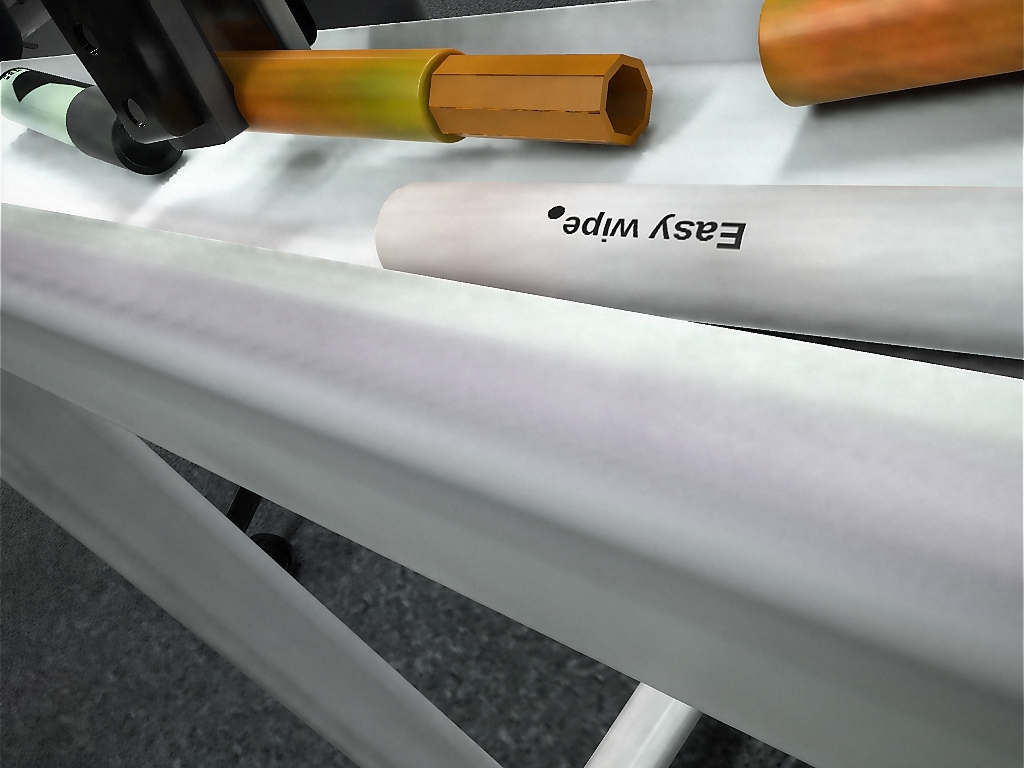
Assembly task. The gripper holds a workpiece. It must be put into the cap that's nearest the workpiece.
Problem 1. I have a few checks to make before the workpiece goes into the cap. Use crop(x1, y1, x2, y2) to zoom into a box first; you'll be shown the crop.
crop(350, 0, 880, 530)
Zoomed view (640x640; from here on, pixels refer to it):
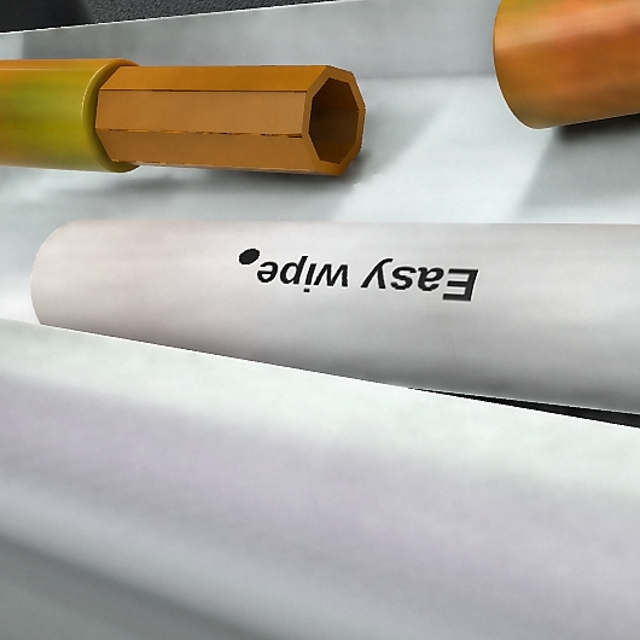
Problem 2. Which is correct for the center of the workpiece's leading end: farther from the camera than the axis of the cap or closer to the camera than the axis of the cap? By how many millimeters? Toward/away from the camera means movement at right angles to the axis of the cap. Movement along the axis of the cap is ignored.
1.9 mm closer
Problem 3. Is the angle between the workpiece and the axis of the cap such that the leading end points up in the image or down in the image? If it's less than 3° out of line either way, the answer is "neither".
Down
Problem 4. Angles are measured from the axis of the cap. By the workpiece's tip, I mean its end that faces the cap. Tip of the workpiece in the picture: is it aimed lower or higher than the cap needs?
lower
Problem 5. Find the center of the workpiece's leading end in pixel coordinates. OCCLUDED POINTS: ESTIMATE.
(334, 121)
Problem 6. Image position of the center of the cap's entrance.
(529, 56)
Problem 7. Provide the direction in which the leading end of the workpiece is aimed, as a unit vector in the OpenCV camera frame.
[0.75, 0.17, -0.64]
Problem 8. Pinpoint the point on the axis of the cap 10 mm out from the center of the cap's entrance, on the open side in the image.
(454, 70)
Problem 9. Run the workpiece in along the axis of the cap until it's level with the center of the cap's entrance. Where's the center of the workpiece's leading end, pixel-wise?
(525, 88)
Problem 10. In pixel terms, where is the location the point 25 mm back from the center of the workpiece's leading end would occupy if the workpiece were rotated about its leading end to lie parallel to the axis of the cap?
(188, 146)
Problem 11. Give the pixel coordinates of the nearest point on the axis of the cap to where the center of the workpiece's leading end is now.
(339, 92)
